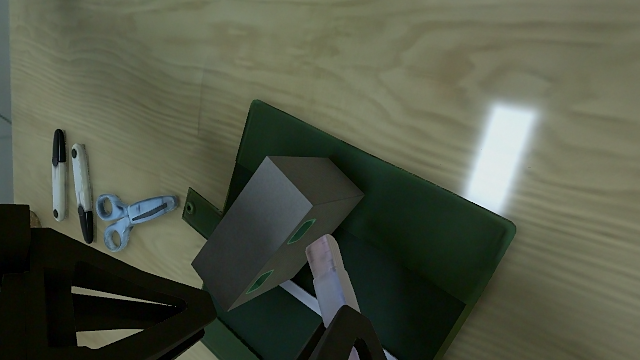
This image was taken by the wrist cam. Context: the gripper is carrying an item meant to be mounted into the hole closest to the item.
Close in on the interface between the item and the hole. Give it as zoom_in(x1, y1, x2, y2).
zoom_in(240, 130, 400, 290)
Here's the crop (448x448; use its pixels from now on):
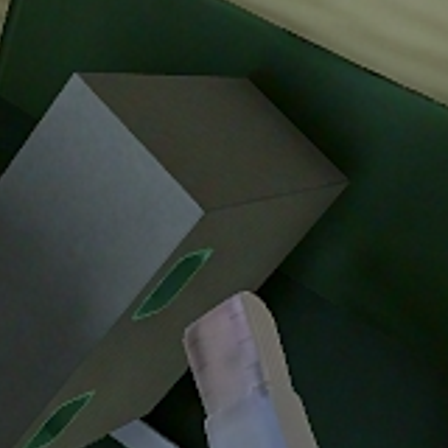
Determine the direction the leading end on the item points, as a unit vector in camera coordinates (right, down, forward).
[-0.24, -0.71, 0.66]
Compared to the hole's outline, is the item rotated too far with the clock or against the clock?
with
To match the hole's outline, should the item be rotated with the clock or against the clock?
against
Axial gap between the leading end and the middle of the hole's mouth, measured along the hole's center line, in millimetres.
10.0 mm
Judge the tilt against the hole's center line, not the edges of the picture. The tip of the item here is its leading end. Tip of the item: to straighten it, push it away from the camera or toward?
Toward
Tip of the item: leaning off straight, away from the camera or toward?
Away
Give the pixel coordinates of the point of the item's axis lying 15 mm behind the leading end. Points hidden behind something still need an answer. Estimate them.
[244, 384]
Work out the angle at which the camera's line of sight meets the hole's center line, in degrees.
75.1
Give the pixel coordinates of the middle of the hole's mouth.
[172, 283]
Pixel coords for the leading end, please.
[223, 312]
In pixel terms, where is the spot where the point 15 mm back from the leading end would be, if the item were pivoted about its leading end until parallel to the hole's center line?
[279, 374]
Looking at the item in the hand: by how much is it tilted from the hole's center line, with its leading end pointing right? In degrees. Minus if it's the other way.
21.7
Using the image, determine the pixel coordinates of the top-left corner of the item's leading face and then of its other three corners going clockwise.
[179, 324], [238, 284], [267, 299], [208, 338]
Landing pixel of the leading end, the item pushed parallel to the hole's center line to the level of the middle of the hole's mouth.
[187, 272]
